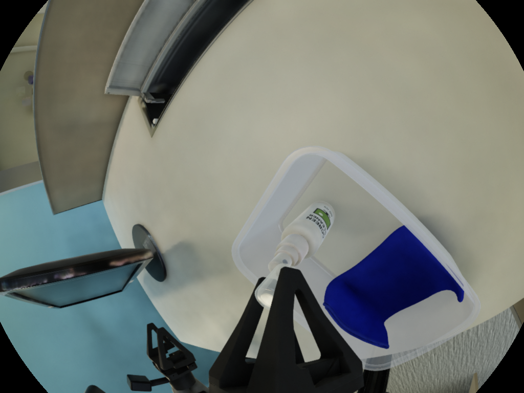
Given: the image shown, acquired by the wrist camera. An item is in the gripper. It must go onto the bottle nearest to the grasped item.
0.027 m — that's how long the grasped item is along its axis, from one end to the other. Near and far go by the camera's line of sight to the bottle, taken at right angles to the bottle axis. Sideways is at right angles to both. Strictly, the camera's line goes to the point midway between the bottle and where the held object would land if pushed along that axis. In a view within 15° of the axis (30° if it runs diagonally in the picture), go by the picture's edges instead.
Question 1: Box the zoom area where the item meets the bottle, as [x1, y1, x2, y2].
[240, 210, 340, 310]
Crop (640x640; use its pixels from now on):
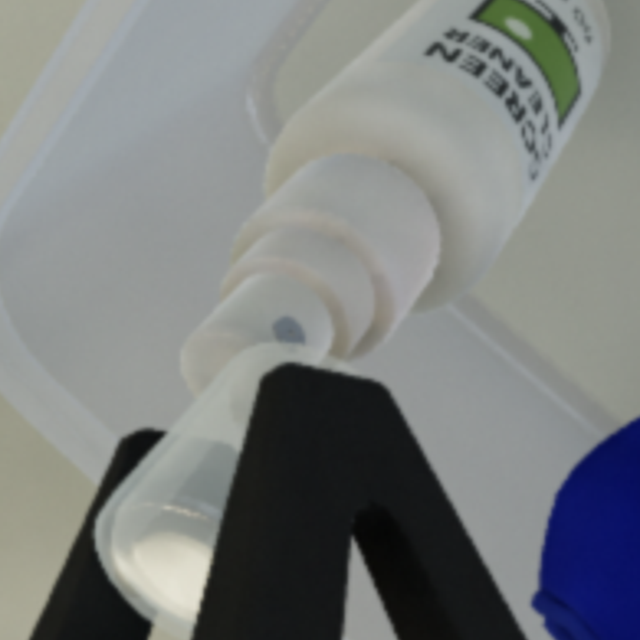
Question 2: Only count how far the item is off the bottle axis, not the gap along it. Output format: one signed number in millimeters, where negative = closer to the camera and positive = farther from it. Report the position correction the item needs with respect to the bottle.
5.2
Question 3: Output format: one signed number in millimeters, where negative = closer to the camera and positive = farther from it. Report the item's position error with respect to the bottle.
-5.2
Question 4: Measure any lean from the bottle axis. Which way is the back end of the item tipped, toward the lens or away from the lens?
Away from the lens
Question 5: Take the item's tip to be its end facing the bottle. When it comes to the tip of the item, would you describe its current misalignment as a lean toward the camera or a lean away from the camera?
Toward
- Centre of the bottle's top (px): (229, 379)
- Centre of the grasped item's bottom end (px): (309, 419)
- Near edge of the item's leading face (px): (356, 365)
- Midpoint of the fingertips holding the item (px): (248, 407)
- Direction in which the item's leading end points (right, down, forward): [0.53, -0.30, 0.79]
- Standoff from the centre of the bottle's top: 2.4 mm
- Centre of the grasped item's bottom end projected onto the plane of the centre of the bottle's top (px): (318, 407)
